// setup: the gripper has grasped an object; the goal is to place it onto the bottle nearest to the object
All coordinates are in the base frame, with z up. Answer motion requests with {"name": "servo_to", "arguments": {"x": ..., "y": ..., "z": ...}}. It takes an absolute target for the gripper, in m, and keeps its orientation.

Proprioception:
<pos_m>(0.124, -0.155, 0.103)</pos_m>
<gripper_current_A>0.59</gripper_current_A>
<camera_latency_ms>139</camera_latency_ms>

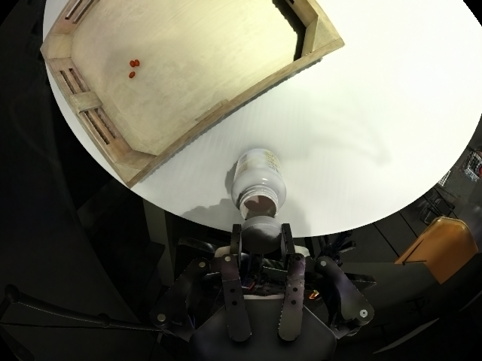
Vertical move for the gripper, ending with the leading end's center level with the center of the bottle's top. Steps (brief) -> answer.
Now at (0.124, -0.155, 0.103)
Move by (0.000, 0.000, -0.005)
x: 0.124 + 0.000 = 0.124
y: -0.155 + 0.000 = -0.155
z: 0.103 - 0.005 = 0.098
Answer: {"name": "servo_to", "arguments": {"x": 0.124, "y": -0.155, "z": 0.098}}
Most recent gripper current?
0.59 A
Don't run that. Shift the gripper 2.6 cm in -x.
{"name": "servo_to", "arguments": {"x": 0.098, "y": -0.155, "z": 0.103}}
